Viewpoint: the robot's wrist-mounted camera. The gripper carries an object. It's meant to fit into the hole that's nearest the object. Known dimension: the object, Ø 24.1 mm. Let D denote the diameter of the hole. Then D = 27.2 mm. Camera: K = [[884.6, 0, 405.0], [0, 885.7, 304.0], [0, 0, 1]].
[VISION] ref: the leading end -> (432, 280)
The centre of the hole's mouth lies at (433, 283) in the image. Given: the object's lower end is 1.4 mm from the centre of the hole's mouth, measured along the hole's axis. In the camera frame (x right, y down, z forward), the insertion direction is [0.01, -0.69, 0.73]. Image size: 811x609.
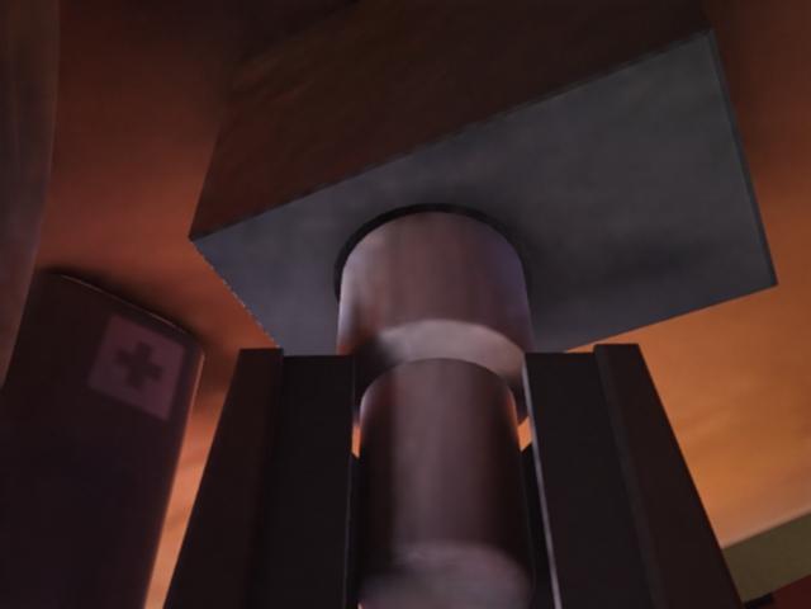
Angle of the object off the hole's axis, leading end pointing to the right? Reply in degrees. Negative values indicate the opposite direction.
-0.7
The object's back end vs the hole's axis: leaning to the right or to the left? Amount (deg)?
0.7° right
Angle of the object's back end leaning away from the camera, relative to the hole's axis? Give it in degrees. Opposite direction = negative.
0.3
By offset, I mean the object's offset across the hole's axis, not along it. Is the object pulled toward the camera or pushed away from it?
pulled
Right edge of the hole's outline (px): (534, 281)
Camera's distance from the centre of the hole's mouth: 12.1 cm
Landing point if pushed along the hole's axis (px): (432, 273)
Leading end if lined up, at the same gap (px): (433, 290)
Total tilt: 0.7°
